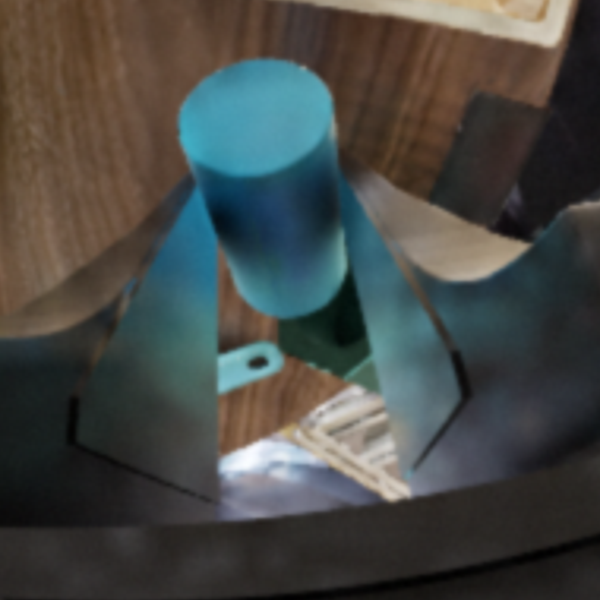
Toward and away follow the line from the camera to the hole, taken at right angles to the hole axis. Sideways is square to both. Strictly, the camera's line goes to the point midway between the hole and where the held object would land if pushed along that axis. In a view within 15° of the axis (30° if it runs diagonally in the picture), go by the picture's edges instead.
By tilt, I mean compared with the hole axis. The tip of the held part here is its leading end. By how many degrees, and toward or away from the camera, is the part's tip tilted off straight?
14 degrees, away from the camera.

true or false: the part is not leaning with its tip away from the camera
false

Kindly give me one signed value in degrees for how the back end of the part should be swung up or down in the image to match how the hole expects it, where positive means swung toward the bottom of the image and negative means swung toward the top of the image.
+20°

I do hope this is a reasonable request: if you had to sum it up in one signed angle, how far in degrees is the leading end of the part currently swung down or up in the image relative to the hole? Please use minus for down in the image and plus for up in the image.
-20°
